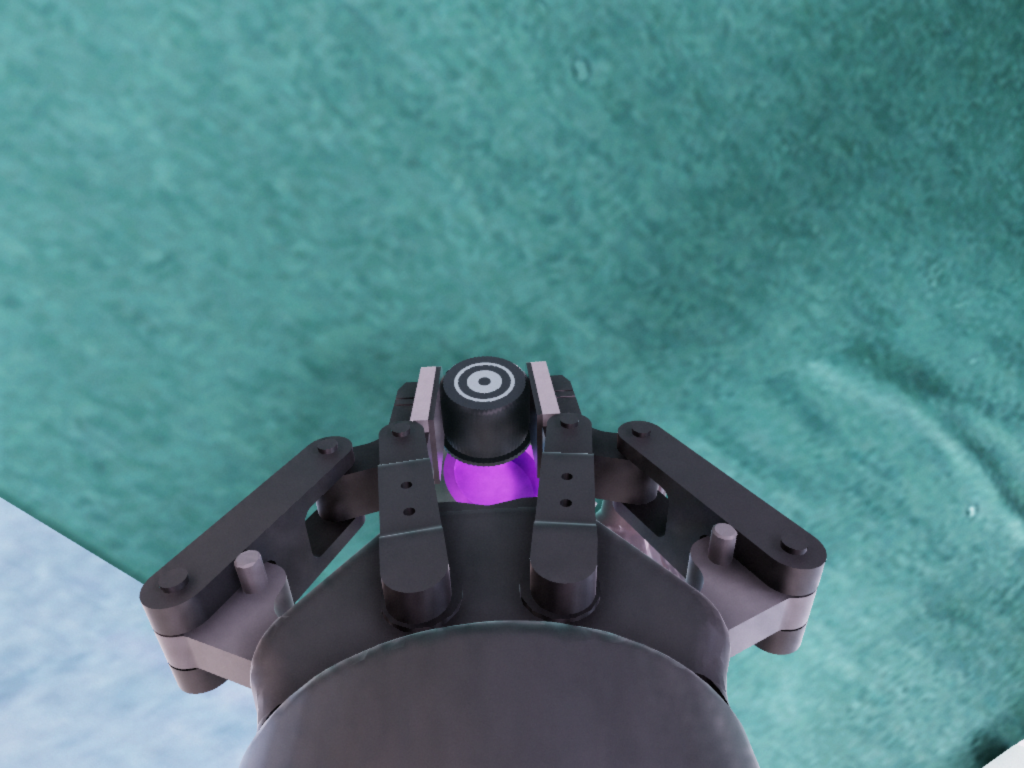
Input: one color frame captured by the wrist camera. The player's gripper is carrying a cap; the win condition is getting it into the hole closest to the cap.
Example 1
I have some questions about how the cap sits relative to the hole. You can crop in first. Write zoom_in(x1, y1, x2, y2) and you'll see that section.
zoom_in(390, 330, 610, 550)
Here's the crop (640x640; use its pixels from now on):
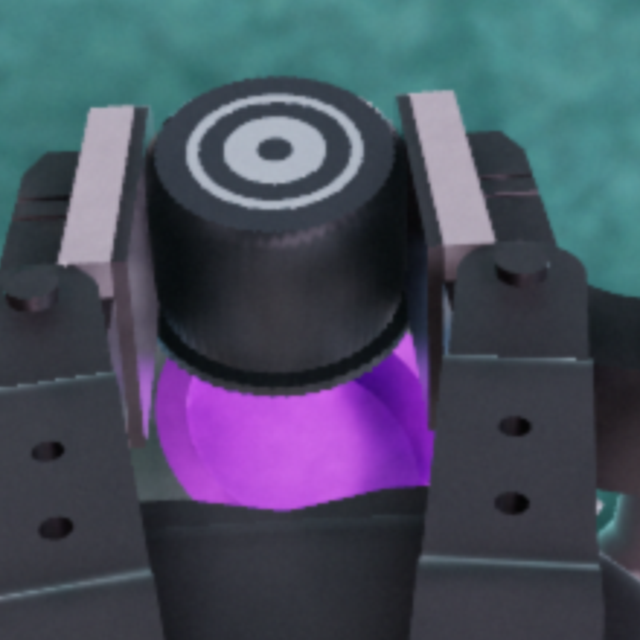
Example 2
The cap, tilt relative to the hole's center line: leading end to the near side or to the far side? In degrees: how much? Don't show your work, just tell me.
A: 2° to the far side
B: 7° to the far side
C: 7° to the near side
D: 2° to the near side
D
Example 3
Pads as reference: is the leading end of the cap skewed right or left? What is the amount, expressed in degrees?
1° left
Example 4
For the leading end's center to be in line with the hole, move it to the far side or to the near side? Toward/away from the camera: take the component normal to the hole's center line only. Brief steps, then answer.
Leading end at (280, 294), hole at (314, 418)
Gap along the axis ≈ 24.7 mm
Pushed straight in, it lands at (241, 415)
Its miss has a component of 20.8 px to the near side
Scale that way ≈ 6.43 px/mm
Offset = 20.8 / 6.43 = 3.2 mm
Answer: Far side
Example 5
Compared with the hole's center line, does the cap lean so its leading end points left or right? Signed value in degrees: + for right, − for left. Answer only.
14
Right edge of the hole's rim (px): (435, 461)
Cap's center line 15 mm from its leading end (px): (276, 198)
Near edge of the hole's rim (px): (279, 523)
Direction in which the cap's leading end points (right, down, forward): [0.00, 0.76, 0.65]
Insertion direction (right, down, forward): [-0.23, 0.67, 0.70]
